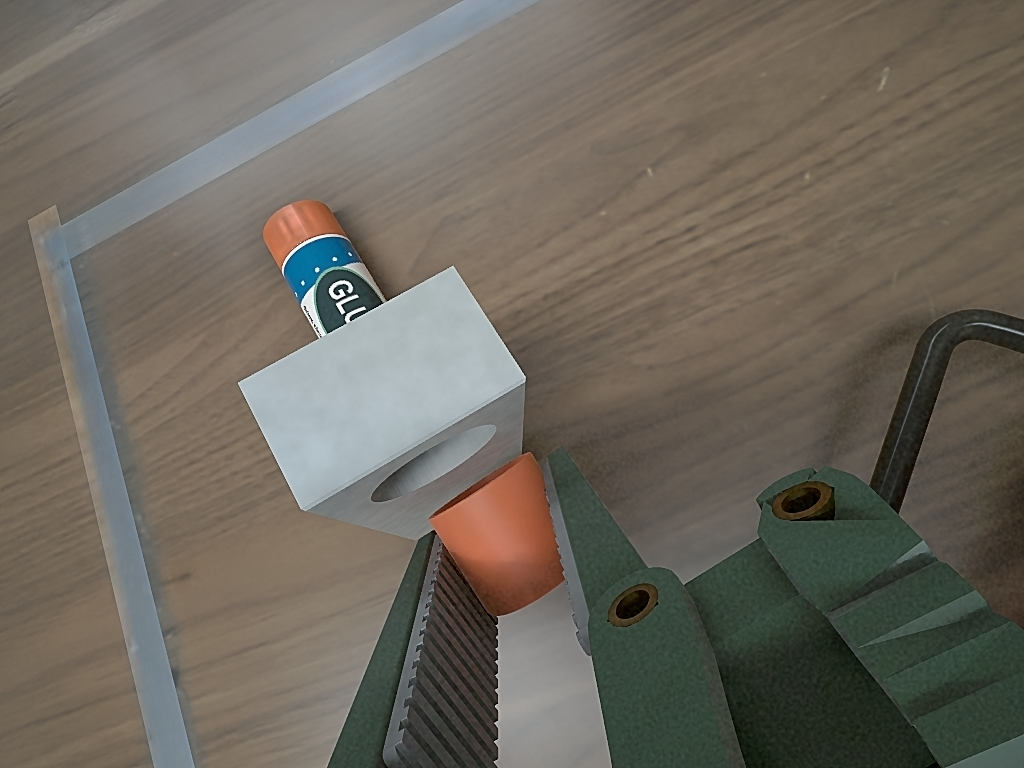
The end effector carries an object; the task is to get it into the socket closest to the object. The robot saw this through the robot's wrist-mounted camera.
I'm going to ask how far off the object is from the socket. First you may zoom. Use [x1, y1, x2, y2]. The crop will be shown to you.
[300, 370, 620, 690]
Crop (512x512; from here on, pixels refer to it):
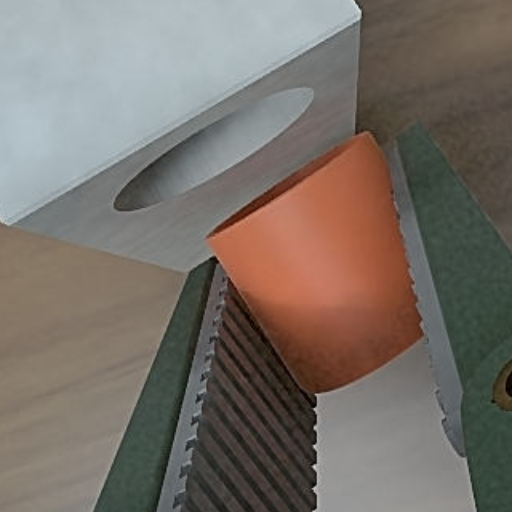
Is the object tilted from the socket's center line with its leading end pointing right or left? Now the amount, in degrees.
left, 2°
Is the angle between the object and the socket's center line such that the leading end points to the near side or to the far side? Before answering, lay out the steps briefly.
If it were straight, the object would be seen about 82° from end-on
It's seen about 93° from end-on
Its rear end leans 93 - 82 = 11° to the far side, so its leading end points to the near side
Final answer: near side
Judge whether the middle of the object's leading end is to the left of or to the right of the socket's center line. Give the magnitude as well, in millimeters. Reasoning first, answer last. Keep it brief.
Leading end at (287, 183), socket at (217, 150)
Gap along the axis ≈ 5.4 mm
Pushed straight in, it lands at (268, 150)
Its miss has a component of 43.6 px right
Scale that way ≈ 7.58 px/mm
Offset = 43.6 / 7.58 = 5.8 mm
Final answer: right, 5.8 mm
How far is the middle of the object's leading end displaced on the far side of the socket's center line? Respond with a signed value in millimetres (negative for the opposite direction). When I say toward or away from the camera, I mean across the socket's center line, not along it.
+18.1
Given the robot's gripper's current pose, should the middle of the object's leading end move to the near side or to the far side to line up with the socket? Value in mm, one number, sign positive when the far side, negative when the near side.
-18.1
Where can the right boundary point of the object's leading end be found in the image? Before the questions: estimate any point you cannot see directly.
(367, 130)
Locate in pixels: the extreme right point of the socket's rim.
(314, 92)
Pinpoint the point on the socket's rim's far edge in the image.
(230, 167)
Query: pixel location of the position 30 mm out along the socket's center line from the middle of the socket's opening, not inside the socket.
(343, 369)
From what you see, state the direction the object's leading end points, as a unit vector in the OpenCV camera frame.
[-0.54, -0.84, 0.05]
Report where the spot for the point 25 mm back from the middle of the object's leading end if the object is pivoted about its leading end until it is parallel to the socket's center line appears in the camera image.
(381, 342)
